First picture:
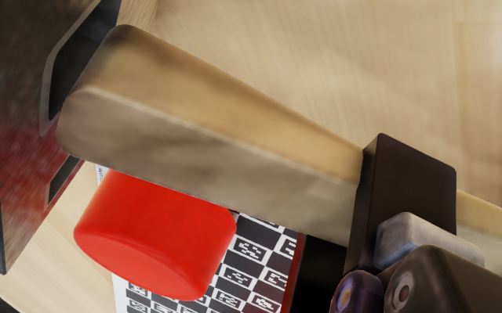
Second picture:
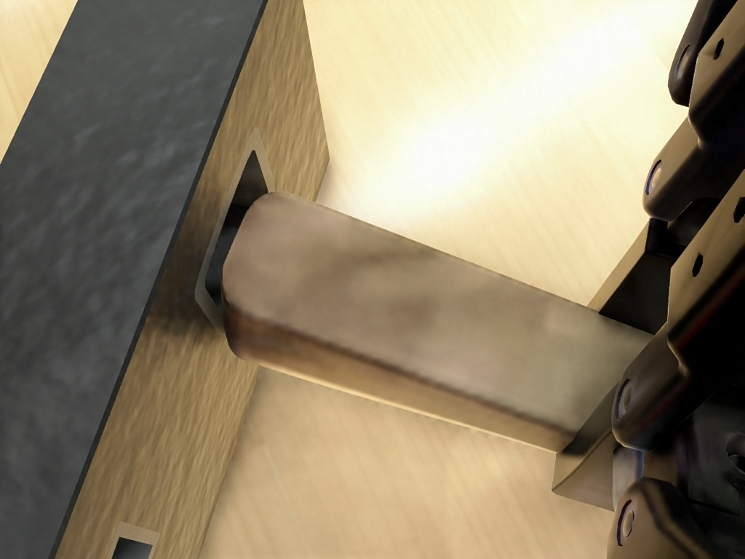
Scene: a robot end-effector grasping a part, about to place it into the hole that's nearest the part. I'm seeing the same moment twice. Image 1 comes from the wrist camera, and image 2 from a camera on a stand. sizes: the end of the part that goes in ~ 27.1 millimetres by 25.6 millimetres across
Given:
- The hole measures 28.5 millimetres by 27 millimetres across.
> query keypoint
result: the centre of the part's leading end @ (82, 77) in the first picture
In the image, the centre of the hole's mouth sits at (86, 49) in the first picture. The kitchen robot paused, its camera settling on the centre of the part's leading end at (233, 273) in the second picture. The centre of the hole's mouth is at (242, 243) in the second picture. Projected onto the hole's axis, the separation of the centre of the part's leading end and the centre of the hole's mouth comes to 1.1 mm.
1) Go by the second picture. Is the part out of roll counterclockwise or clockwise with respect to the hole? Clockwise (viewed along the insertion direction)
Clockwise
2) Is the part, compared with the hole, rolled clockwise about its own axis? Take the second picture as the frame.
Yes
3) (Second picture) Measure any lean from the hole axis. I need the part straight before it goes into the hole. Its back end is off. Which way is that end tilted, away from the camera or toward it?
Away from the camera.
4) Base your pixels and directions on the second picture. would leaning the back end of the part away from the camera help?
no
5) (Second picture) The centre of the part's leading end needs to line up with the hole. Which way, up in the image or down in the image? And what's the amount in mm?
Up, 5.7 mm
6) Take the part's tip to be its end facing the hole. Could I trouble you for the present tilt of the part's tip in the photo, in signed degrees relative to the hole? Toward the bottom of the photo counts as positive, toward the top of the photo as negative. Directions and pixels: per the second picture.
-2°
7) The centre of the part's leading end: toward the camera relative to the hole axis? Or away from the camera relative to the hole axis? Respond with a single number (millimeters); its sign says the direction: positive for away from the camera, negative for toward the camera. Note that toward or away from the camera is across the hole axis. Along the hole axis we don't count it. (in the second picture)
-4.6
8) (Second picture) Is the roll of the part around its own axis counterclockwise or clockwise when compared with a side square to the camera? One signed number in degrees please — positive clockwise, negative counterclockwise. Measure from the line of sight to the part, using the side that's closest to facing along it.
27
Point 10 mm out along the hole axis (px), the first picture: (127, 73)
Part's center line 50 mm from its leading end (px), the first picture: (277, 177)
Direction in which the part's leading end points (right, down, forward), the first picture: [-0.88, -0.45, -0.15]
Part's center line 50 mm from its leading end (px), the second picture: (502, 350)
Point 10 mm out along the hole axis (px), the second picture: (293, 255)
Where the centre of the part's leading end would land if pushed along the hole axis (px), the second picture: (228, 271)
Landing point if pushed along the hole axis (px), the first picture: (77, 74)
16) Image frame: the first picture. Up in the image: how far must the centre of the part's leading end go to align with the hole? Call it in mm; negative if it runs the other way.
5.8
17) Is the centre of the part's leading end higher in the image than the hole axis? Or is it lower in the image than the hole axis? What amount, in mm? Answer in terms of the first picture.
Lower, 5.8 mm
